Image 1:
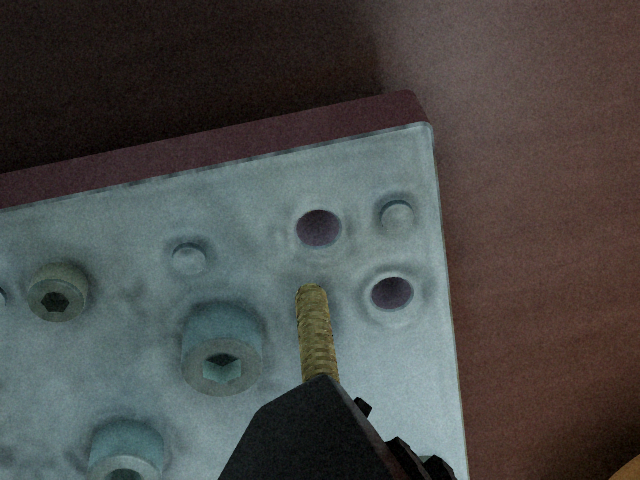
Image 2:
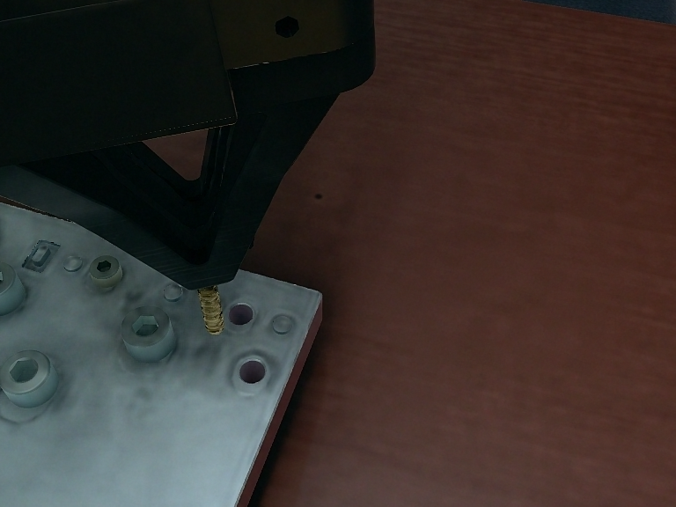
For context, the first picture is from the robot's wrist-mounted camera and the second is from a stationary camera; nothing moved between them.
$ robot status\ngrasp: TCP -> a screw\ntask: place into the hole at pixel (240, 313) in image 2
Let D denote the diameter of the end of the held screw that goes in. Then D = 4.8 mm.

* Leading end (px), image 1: [310, 292]
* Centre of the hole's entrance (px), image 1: [318, 229]
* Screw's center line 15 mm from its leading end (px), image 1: [318, 356]
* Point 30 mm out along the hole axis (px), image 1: [343, 367]
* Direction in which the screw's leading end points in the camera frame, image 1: [-0.08, -0.53, 0.84]
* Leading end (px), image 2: [215, 329]
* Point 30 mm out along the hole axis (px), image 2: [229, 245]
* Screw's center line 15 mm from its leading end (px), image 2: [209, 295]
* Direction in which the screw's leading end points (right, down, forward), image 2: [-0.01, 0.63, 0.78]
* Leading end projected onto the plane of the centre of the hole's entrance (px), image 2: [217, 336]
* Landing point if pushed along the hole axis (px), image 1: [308, 278]
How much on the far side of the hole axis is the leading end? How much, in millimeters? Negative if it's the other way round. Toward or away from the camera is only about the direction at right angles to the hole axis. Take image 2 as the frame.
-6
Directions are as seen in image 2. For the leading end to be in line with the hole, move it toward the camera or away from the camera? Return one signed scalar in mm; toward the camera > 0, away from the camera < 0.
-6
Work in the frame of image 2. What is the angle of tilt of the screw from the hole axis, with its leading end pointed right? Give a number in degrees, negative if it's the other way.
0
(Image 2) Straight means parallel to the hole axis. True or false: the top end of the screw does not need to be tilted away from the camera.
True
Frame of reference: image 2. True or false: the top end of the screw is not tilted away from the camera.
False
